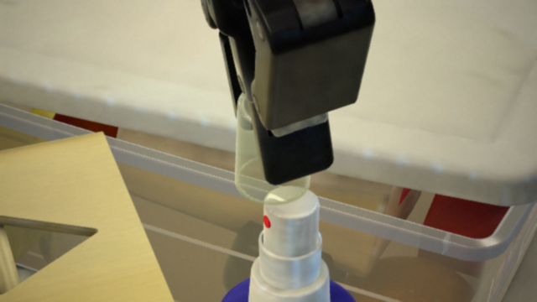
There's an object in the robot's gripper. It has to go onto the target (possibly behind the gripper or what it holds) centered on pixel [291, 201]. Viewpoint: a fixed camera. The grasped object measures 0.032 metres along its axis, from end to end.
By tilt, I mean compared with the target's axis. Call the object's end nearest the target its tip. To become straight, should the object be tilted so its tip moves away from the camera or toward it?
It should be tilted so its tip moves toward the camera.
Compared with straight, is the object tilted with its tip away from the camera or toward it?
It's tilted with its tip away from the camera.
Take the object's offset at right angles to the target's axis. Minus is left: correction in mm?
6.3 mm
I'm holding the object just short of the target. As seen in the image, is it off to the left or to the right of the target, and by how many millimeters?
To the left, 6.3 mm
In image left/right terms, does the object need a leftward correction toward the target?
No
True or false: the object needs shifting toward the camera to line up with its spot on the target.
False
